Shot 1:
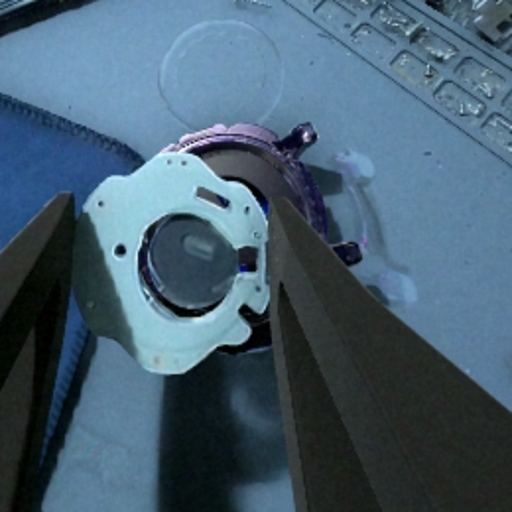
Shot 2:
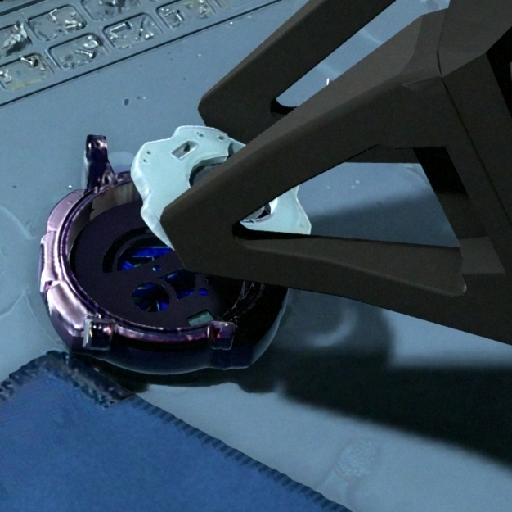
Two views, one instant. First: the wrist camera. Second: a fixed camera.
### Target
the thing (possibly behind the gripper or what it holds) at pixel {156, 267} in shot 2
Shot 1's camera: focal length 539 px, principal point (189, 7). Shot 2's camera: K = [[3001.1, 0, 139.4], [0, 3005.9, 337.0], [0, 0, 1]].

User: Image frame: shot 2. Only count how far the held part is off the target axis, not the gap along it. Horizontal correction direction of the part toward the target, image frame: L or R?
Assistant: L

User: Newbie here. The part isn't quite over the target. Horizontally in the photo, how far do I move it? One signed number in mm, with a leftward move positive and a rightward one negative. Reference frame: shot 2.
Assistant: +10.7 mm

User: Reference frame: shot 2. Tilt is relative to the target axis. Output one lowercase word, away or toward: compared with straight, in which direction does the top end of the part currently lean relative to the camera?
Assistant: away

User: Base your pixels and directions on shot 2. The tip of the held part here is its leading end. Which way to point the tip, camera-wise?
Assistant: Away from the camera.

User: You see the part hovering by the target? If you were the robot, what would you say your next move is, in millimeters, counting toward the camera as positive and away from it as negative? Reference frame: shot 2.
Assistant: -8.4 mm

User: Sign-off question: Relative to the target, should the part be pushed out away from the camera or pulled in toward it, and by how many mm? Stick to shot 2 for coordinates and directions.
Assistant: Out away from the camera, 8.4 mm

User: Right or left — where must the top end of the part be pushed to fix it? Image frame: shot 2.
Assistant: It must be pushed to the left.

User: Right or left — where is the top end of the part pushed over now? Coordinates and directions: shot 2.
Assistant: It is pushed over to the right.

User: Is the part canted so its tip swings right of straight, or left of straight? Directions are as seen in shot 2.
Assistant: Left
